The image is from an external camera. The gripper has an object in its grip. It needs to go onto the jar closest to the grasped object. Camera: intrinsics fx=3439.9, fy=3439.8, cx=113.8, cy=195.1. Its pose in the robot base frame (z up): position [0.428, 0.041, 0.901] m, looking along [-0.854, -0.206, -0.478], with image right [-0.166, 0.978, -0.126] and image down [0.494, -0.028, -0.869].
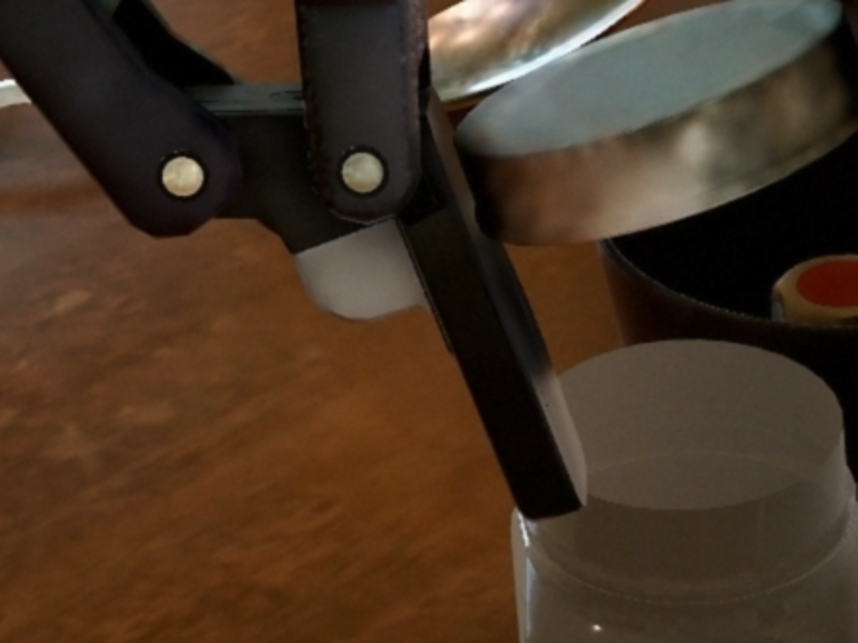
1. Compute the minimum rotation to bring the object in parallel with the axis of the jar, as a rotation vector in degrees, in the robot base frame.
[-16, 12, 0]
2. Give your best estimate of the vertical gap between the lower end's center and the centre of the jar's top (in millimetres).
39.3 mm
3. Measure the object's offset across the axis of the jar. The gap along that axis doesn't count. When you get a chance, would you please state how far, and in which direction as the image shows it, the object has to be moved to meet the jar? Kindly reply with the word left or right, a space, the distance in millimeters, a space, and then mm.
left 0.8 mm
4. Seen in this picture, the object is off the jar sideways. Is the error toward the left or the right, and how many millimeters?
Toward the right, 0.8 mm
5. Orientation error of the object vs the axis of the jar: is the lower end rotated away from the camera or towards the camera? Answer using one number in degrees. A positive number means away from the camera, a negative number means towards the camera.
-13
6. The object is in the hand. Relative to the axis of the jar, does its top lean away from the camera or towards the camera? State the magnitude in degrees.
Away, 13°
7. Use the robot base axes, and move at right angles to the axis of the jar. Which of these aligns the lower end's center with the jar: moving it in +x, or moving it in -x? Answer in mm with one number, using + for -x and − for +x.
8.6
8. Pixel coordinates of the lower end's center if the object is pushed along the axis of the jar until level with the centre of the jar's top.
(692, 461)
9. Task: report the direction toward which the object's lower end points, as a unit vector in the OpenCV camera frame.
[0.36, 0.91, 0.22]
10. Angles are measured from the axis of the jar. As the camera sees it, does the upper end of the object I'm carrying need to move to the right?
Yes
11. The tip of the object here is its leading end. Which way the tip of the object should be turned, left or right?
It should be turned to the left.
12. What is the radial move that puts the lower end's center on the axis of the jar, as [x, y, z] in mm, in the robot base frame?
[-8.6, -1.3, 0.0]
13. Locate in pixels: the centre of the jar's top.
(683, 419)
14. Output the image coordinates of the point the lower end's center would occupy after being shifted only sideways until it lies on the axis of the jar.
(667, 122)
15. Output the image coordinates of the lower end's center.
(676, 160)
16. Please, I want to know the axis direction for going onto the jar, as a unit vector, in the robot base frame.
[0.00, 0.00, -1.00]
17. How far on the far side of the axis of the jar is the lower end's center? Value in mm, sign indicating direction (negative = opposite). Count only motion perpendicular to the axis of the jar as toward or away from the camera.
-8.7
